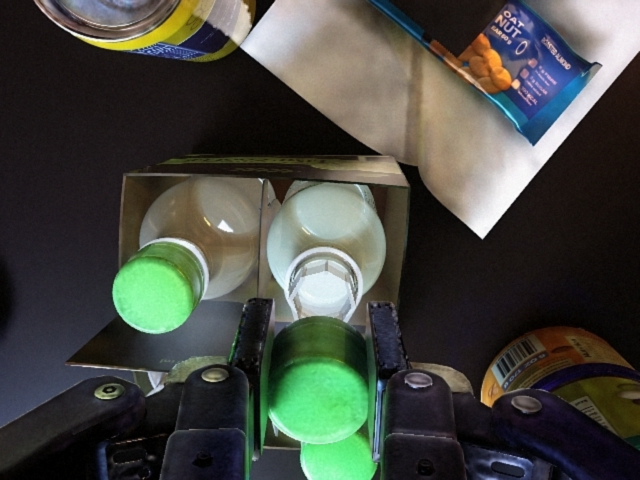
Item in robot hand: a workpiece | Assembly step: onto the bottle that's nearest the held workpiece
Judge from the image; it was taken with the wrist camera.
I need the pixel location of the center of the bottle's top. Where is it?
(322, 303)
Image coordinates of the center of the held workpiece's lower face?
(319, 360)
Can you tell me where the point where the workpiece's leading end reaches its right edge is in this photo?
(370, 363)
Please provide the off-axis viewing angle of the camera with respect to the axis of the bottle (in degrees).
19
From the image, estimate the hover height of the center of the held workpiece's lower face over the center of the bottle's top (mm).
36.8
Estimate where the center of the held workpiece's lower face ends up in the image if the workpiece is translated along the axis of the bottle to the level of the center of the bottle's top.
(322, 311)
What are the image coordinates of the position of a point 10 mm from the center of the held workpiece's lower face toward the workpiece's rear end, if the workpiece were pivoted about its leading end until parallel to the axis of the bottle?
(318, 377)
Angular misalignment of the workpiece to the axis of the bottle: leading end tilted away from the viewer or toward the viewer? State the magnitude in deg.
9° toward
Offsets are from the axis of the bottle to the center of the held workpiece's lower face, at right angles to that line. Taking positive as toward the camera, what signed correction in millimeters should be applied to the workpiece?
+2.6 mm
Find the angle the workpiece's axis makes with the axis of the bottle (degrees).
9
